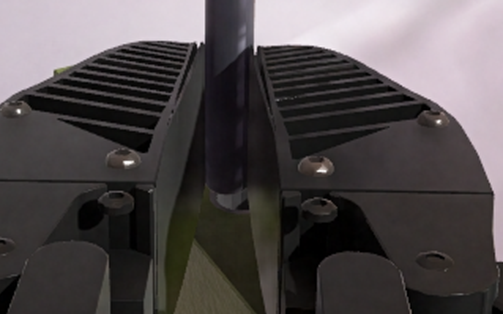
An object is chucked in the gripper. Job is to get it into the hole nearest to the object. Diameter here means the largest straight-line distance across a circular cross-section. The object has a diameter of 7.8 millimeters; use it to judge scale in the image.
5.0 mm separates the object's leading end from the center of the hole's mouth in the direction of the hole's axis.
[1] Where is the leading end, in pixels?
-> (226, 184)

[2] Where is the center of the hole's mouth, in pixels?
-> (240, 195)

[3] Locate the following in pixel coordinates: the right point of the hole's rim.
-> (266, 195)

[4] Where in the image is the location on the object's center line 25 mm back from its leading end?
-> (229, 56)

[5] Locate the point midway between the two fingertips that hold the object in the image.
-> (226, 109)

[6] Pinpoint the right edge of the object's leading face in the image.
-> (249, 185)

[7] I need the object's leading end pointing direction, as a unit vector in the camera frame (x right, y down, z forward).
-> [0.00, 0.89, 0.45]

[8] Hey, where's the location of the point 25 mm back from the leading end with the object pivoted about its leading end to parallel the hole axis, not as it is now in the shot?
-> (228, 57)

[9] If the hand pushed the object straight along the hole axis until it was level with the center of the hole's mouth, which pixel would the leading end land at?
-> (226, 208)

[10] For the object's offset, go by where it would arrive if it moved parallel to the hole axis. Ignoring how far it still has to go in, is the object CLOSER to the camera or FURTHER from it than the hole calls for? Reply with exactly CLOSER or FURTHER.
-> CLOSER

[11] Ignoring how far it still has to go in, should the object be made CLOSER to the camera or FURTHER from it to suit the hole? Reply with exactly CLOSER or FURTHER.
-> FURTHER

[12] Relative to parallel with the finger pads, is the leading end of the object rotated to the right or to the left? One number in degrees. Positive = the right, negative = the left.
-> 0.0
